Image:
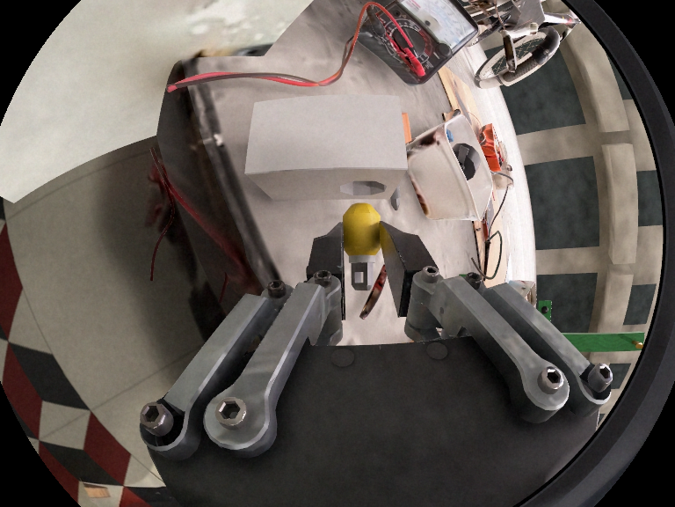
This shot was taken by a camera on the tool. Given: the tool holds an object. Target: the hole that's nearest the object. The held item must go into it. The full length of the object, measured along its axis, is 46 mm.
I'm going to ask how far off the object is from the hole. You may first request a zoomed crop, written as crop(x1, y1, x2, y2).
crop(270, 150, 420, 300)
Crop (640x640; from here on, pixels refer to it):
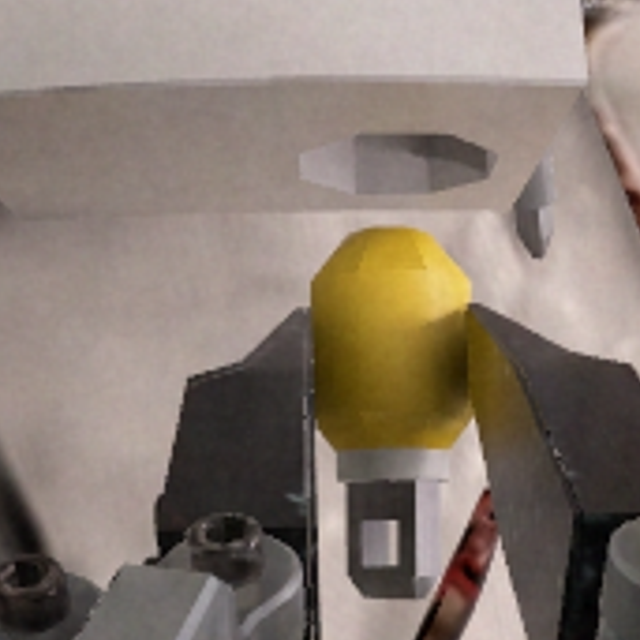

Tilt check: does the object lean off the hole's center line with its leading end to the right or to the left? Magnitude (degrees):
0°

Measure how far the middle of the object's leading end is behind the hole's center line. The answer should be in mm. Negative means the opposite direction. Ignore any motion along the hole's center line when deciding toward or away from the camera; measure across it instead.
+1.5

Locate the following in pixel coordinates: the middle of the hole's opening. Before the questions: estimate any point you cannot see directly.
(397, 166)

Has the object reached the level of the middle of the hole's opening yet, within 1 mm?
No

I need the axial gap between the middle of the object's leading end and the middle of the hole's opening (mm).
9.0 mm

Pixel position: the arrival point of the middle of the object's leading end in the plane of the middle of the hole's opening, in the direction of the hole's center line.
(385, 170)
